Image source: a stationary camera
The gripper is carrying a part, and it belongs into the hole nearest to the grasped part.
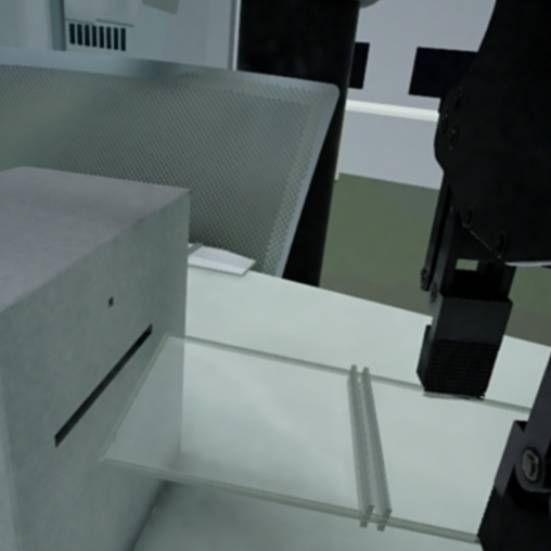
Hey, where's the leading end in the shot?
(137, 385)
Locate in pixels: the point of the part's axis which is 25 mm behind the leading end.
(242, 407)
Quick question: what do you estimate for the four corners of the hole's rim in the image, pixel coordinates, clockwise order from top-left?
(152, 322), (152, 332), (55, 448), (54, 435)
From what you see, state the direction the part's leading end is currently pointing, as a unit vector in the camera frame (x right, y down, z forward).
[-0.98, -0.21, -0.01]
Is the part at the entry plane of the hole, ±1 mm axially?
no
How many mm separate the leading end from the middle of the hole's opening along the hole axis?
7.7 mm
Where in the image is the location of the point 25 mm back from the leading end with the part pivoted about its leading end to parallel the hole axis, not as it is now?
(241, 404)
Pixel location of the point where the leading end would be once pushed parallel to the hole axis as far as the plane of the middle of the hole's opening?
(105, 380)
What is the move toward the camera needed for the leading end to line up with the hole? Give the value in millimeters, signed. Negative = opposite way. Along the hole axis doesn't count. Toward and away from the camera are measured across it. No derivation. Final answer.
-3.2
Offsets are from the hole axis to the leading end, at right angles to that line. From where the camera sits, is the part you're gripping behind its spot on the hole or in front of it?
In front
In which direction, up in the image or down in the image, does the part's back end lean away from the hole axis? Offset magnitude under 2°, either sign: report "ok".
ok
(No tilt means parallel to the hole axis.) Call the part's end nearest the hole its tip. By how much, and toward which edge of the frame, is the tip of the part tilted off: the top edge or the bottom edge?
2° toward the top edge
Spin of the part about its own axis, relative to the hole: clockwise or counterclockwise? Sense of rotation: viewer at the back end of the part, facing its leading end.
counterclockwise
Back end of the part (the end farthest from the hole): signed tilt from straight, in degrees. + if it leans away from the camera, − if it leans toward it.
7°
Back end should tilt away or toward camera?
toward
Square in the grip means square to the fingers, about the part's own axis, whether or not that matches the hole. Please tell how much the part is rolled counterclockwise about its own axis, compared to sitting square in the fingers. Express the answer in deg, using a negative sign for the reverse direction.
1
